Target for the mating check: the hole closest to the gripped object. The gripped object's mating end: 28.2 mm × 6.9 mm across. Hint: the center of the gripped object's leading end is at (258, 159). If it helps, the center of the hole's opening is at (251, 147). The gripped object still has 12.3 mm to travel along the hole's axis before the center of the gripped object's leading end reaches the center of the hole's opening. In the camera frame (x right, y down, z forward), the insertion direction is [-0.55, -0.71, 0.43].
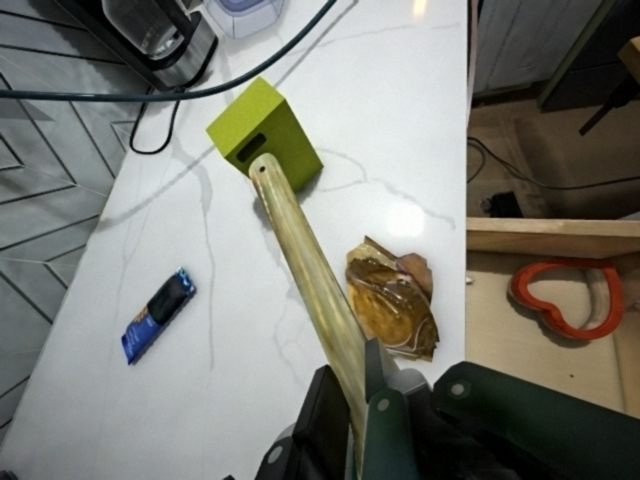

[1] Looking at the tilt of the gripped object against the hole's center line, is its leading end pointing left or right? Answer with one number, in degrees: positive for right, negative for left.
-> 8.3

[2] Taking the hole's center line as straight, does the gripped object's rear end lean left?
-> yes

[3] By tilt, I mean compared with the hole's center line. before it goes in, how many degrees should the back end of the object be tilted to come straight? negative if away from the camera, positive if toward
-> -3.0°

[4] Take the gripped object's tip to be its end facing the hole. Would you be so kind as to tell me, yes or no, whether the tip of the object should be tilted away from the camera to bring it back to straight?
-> No

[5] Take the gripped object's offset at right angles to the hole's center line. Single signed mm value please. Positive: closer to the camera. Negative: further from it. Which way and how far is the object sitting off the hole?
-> -4.5

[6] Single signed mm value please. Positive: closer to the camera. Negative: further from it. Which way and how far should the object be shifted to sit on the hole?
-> 4.5

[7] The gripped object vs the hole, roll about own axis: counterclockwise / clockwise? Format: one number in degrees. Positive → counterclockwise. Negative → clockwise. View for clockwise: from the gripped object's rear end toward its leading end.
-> 0.8

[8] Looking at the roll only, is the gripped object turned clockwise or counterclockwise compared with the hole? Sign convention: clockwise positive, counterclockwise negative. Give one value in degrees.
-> -0.8

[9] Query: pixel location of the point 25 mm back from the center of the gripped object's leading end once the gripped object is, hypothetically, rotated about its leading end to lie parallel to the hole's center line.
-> (271, 175)

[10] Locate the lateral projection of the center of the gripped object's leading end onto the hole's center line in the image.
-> (256, 155)

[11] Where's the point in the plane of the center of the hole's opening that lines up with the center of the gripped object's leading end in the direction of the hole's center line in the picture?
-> (253, 152)
